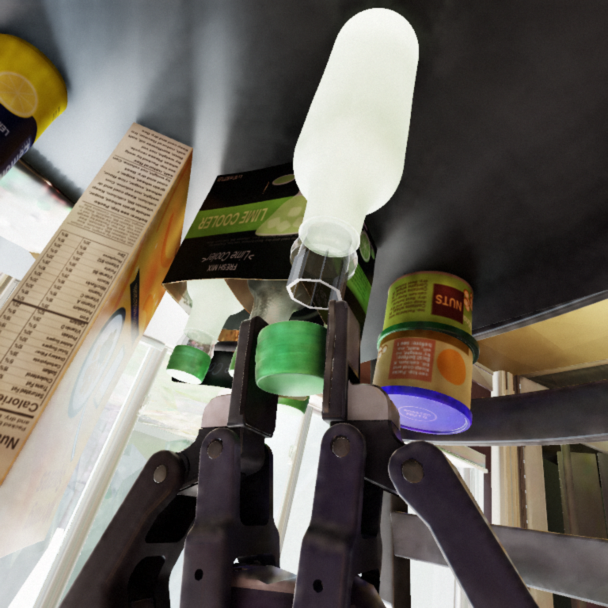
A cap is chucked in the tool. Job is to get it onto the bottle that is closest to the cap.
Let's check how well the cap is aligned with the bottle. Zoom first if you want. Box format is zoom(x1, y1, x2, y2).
zoom(240, 250, 410, 420)
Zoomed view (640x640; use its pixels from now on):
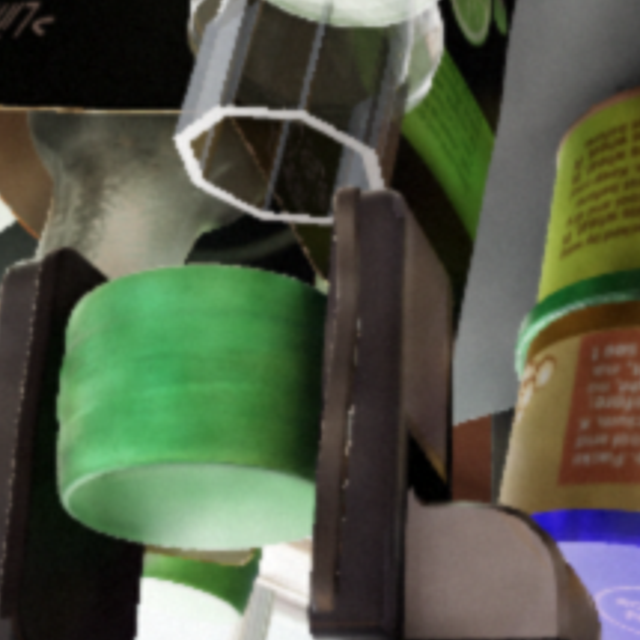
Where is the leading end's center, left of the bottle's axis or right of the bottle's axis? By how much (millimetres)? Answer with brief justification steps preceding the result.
Leading end at (211, 323), bottle at (280, 168)
Gap along the axis ≈ 17.3 mm
Pushed straight on, it lands at (253, 164)
Its miss has a component of 27.0 px left
Scale that way ≈ 10.41 px/mm
Offset = 27.0 / 10.41 = 2.6 mm
Answer: 2.6 mm left
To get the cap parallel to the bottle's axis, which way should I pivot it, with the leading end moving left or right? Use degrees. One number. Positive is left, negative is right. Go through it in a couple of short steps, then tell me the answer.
Leading end at (211, 323)
10 mm back along its center line: (207, 426)
If it were straight, that would be at (184, 423)
The difference has a component of 23.5 px right
At about 11.45 px/mm, that's 23.5 / 11.45 = 2.1 mm
Its tail end leans asin(2.1 / 10) = 12° that way, so its leading end points left
Answer: -12
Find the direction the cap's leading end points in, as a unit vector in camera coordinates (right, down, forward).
[0.02, -0.87, 0.50]
